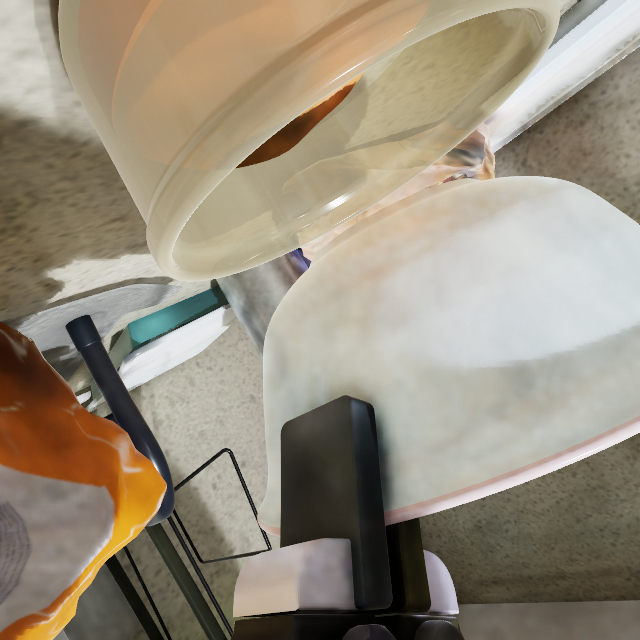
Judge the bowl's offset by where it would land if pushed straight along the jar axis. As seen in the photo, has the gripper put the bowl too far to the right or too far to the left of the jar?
It has put it too far to the right.
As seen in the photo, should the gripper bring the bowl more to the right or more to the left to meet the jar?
It should bring it more to the left.
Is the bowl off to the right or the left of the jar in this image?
The right
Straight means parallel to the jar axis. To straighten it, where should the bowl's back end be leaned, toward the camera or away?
It should be leaned away from the camera.
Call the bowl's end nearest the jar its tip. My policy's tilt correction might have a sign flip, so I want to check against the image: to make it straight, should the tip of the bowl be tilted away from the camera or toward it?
The tip should be tilted toward the camera.
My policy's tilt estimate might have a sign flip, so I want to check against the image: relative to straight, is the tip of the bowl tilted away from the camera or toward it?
The tip is tilted away from the camera.
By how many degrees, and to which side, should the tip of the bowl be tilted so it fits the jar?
5° to the left
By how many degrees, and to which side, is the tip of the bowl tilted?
5° to the right
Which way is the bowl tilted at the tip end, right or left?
Right
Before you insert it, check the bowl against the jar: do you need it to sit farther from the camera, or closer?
Closer
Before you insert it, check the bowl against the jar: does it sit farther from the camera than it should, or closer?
Farther
